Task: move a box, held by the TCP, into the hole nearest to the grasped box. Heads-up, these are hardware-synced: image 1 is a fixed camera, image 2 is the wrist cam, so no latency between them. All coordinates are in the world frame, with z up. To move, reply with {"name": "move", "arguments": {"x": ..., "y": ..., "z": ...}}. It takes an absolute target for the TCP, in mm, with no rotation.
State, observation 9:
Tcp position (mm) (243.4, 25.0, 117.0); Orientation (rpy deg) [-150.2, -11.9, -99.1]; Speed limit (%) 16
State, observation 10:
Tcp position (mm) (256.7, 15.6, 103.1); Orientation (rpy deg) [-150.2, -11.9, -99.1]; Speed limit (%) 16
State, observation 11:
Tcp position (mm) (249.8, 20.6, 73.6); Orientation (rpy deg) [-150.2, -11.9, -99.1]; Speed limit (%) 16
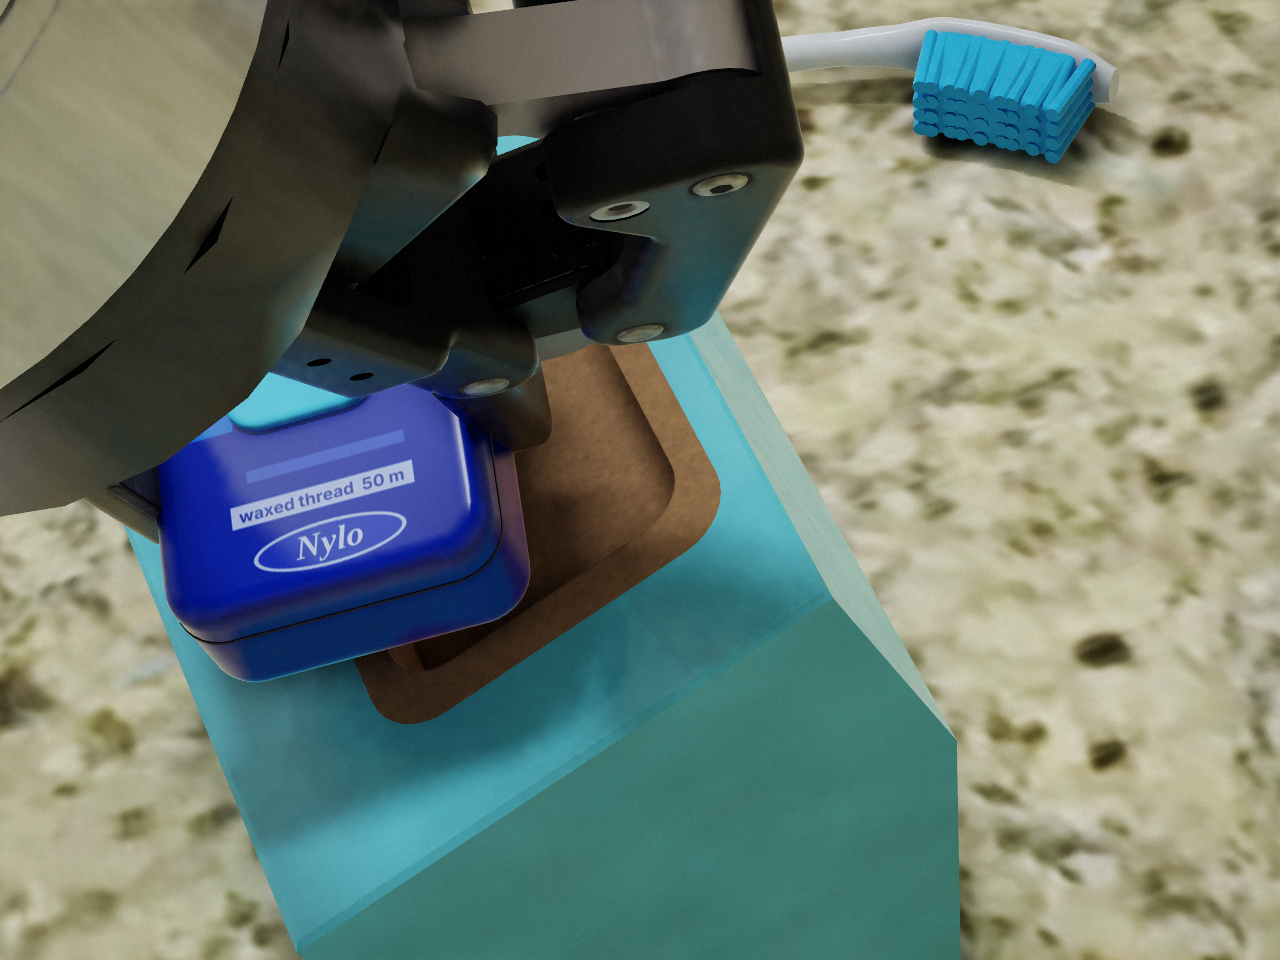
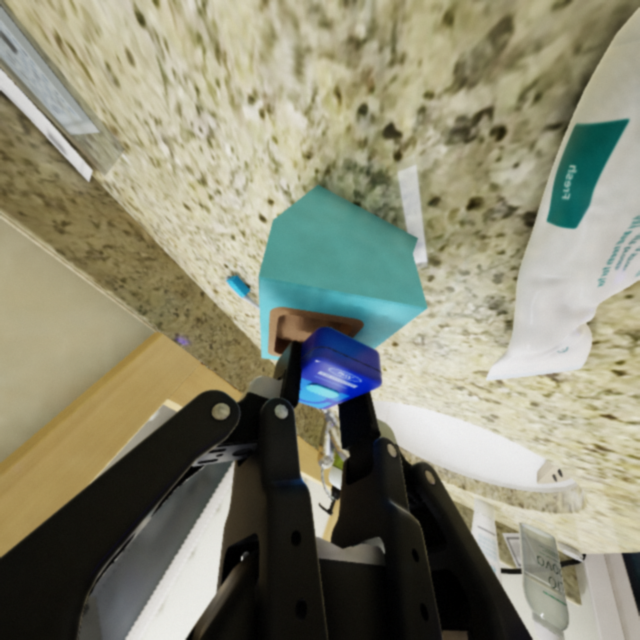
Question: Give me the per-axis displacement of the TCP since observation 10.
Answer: (-6.9, 5.0, -29.5)
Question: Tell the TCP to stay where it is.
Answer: {"name": "move", "arguments": {"x": 249.8, "y": 20.6, "z": 73.6}}
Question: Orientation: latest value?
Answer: [-150.2, -11.9, -99.1]
